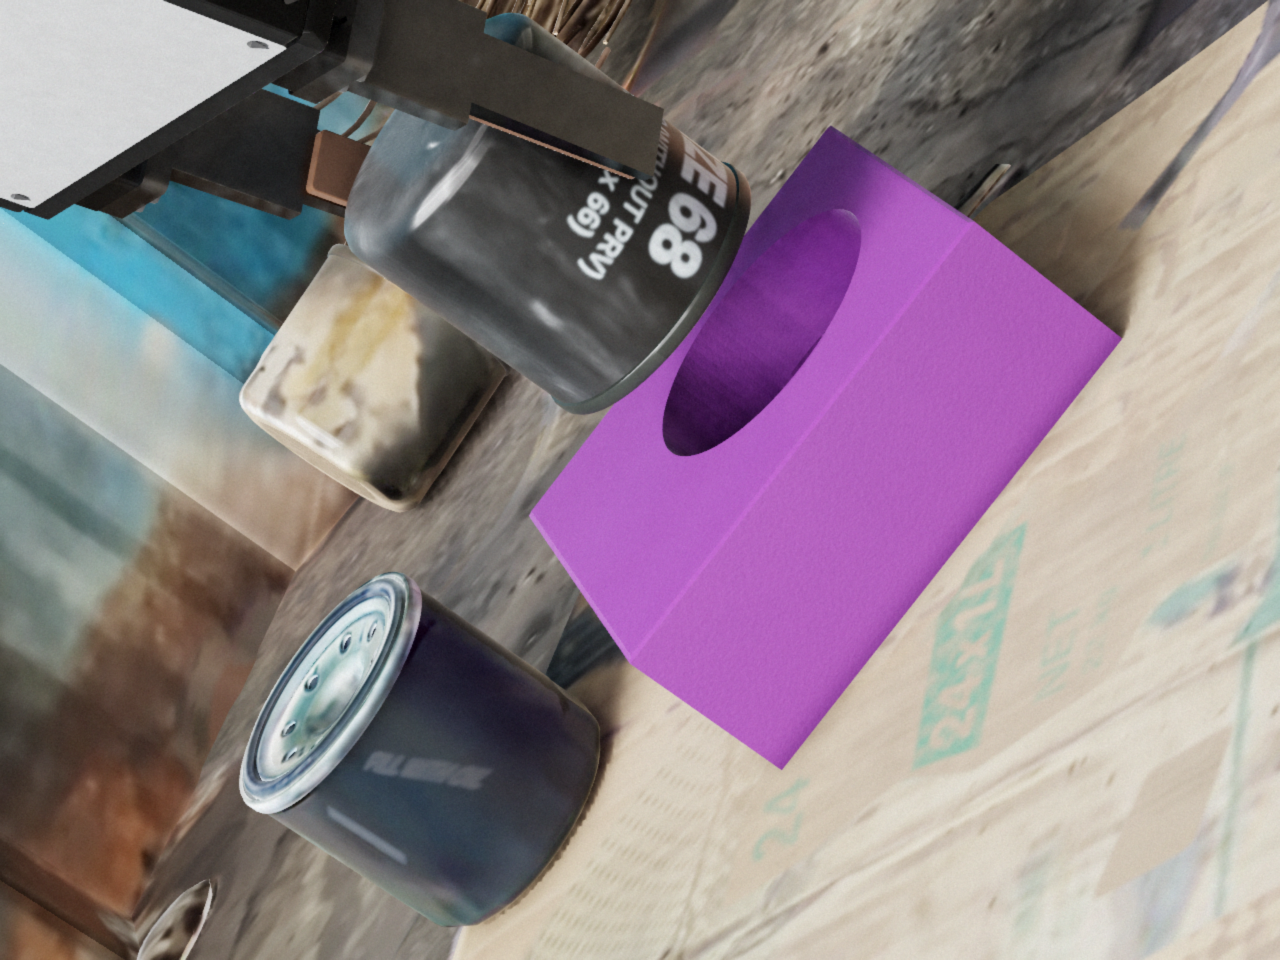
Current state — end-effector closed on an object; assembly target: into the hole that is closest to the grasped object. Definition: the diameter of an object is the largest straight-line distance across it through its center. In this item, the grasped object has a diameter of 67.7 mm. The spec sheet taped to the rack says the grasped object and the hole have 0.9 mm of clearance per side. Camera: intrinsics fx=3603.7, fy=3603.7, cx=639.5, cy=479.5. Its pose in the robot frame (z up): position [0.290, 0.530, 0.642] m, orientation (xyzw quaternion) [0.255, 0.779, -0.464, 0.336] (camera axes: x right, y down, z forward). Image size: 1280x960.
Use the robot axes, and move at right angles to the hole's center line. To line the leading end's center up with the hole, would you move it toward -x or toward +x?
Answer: -x
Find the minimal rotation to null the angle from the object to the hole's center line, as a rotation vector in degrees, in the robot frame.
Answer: [2, 0, 0]
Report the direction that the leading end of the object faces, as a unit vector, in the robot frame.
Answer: [0.00, -0.03, -1.00]
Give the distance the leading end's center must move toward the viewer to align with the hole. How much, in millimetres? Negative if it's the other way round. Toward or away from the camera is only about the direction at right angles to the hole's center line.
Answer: -3.0
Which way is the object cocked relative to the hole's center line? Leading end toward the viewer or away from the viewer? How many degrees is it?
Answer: 1.7 deg away
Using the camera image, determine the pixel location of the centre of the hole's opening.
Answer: (760, 331)
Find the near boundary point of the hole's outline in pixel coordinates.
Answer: (803, 363)
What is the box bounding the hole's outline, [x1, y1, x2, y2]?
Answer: [663, 209, 861, 456]
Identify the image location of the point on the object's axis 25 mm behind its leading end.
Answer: (575, 234)
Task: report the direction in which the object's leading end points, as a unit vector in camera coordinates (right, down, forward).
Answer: [0.76, 0.54, 0.37]
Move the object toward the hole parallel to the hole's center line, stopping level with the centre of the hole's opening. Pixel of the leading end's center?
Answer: (744, 359)
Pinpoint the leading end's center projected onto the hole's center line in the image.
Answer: (674, 267)
